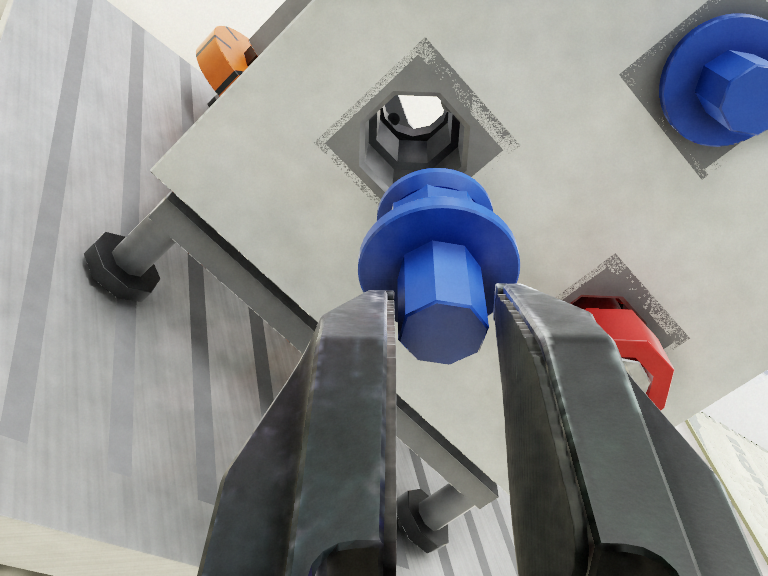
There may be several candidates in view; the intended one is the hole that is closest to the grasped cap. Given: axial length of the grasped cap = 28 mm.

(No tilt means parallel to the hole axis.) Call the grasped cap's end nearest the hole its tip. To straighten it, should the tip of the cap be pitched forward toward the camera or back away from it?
The tip should be pitched back away from the camera.
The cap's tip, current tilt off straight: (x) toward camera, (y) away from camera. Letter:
x
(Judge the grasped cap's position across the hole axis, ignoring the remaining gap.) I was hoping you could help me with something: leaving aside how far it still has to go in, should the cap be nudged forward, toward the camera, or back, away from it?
forward
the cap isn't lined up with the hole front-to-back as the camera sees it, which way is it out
back, away from the camera
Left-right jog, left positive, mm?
3 mm
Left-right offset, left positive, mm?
-3 mm
